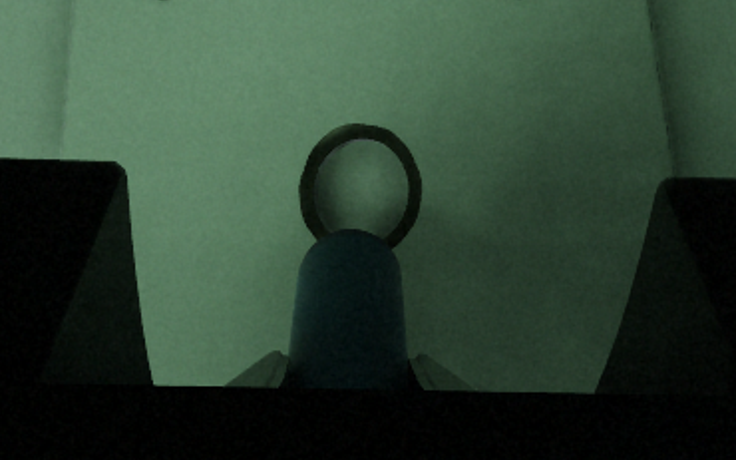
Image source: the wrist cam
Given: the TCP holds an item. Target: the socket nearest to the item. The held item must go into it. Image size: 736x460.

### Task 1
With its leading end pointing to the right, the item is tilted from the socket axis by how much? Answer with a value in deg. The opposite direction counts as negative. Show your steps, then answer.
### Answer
Leading end at (349, 281)
20 mm back along its center line: (347, 356)
If it were straight, that would be at (335, 289)
The difference has a component of 12.6 px to the right
At about 7.34 px/mm, that's 12.6 / 7.34 = 1.7 mm
Its back end leans asin(1.7 / 20) = 5° that way, so its leading end points to the left
So: -5

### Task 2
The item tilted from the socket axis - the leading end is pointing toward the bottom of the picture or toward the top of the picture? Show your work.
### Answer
Leading end at (349, 281)
20 mm back along its center line: (347, 356)
If it were straight, that would be at (335, 289)
The difference has a component of 67.4 px toward the bottom of the picture
At about 8.61 px/mm, that's 67.4 / 8.61 = 7.8 mm
Its back end leans asin(7.8 / 20) = 23° that way, so its leading end points toward the top of the picture
So: up

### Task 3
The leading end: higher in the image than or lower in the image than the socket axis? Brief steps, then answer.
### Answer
Leading end at (349, 281), socket at (360, 190)
Gap along the axis ≈ 23.8 mm
Pushed straight in, it lands at (362, 273)
Its miss has a component of 82.9 px toward the bottom of the picture
Scale that way ≈ 6.44 px/mm
Offset = 82.9 / 6.44 = 12.9 mm
So: lower

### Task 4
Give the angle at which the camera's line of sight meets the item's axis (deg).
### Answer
26°
